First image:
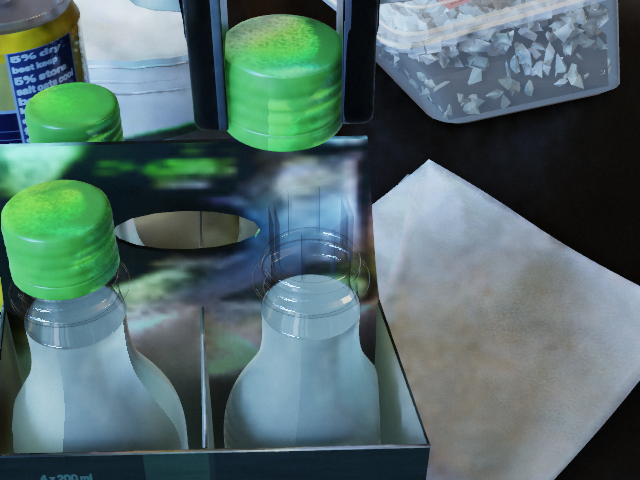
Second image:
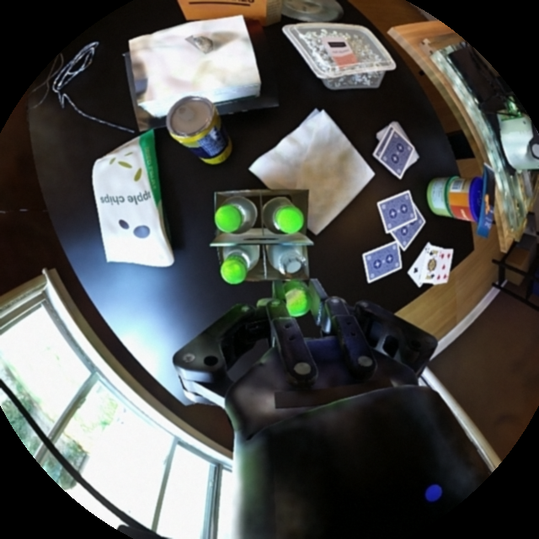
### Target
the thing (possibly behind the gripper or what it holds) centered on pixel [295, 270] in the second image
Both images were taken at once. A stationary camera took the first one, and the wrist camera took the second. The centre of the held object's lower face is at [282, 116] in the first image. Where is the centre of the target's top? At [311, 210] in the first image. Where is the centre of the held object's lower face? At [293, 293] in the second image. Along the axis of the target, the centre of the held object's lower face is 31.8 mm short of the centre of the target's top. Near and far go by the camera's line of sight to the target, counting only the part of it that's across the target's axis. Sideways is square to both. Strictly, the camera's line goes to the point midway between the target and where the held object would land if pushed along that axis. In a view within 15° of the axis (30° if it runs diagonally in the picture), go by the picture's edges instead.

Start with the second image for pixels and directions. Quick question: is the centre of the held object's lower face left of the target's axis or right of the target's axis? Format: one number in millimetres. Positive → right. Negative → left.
-10.2
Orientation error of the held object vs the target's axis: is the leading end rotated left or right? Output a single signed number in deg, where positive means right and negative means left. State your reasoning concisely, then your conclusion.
Leading end at [293, 293]
10 mm back along its center line: [295, 298]
If it were straight, that would be at [295, 298]
The difference has a component of 0.0 px left
At about 1.25 px/mm, that's 0.0 / 1.25 = 0.0 mm
Its rear end leans asin(0.0 / 10) = 0° that way
Answer: 0
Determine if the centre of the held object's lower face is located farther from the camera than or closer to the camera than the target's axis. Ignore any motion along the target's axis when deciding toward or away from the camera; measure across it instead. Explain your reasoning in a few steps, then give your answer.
The second image: leading end at [293, 293], target at [295, 270]
The first image: leading end at [282, 116], target at [311, 210]
Let g be the gap along the axis, d the offset away from the second image's camera, and s the offset to the right in the second image
s ≈ -10.2 mm
In the second image it looks 15.9 mm out along the axis: 0.34 g + 0.94 d + 0.07 s = 15.9
In the first image it looks 19.6 mm out along the axis: 0.81 g - 0.52 d + 0.28 s = 19.6
Solving: g = 31.7 mm, d = 6.2 mm
Answer: Farther
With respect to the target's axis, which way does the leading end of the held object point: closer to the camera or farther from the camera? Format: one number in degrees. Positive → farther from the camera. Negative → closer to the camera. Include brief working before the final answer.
Leading end at [293, 293]
10 mm back along its center line: [295, 298]
If it were straight, that would be at [295, 298]
The difference has a component of 0.6 px farther from the camera
At about 1.11 px/mm, that's 0.6 / 1.11 = 0.5 mm
Its rear end leans asin(0.5 / 10) = 3° that way, so its leading end points closer to the camera
Answer: -3
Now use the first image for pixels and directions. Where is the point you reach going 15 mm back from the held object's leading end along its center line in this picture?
[283, 53]
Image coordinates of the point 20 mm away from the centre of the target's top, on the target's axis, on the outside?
[311, 138]
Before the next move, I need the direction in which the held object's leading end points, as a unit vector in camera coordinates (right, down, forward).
[-0.03, 0.76, 0.65]
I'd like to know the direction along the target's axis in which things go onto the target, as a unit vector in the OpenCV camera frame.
[-0.01, 0.79, 0.61]
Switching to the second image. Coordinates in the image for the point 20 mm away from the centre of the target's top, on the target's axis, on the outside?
[299, 277]
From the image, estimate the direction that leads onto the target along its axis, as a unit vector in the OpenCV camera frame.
[-0.05, -0.30, 0.95]
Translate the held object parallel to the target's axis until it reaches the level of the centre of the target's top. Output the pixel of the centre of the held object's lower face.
[288, 280]
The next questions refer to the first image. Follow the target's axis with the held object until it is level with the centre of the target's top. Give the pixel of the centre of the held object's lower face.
[284, 236]
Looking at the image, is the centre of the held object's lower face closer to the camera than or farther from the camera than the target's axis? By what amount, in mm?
Closer, 10.1 mm
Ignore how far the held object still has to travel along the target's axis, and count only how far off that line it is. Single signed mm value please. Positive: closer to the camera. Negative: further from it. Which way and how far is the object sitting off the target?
10.1
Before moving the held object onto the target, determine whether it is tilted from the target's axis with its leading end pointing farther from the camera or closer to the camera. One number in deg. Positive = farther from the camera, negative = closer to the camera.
3
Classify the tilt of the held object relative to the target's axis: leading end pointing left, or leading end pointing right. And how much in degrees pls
Left, 1 degree
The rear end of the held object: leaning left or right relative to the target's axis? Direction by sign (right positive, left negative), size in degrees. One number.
1
